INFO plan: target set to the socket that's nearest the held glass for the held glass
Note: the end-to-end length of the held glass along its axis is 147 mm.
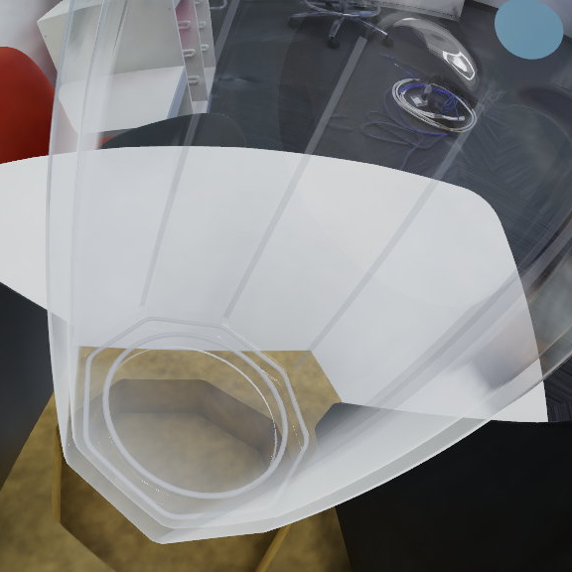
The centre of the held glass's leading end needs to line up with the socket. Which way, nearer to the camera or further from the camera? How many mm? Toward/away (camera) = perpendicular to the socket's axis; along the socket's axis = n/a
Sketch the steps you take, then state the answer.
Leading end at [191, 420], socket at [179, 467]
Gap along the axis ≈ 12.1 mm
Pushed straight in, it lands at [184, 445]
Its miss has a component of 22.6 px further from the camera
Scale that way ≈ 2.82 px/mm
Offset = 22.6 / 2.82 = 8.0 mm
Answer: 8.0 mm nearer
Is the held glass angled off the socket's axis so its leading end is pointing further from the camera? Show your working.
If it were straight, the held glass would be seen about 40° from end-on
It's seen about 34° from end-on
Its back end leans 40 - 34 = 6° nearer to the camera, so its leading end points further from the camera
Answer: yes
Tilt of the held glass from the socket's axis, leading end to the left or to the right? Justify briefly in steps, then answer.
Leading end at [191, 420]
50 mm back along its center line: [276, 282]
If it were straight, that would be at [237, 252]
The difference has a component of 44.2 px to the right
At about 5.46 px/mm, that's 44.2 / 5.46 = 8.1 mm
Its back end leans asin(8.1 / 50) = 9° that way, so its leading end points to the left
Answer: left
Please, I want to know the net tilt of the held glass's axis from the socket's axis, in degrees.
12
